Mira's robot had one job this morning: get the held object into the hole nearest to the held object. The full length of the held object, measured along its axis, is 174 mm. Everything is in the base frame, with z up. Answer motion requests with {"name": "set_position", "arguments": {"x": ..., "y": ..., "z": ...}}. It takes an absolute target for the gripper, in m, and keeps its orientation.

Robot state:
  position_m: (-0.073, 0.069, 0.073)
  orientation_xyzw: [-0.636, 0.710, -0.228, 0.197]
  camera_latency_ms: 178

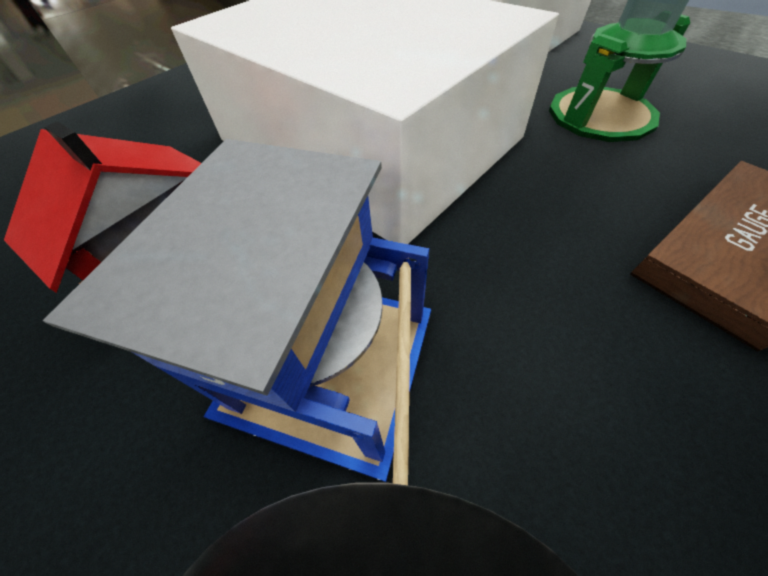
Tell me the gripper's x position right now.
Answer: -0.073
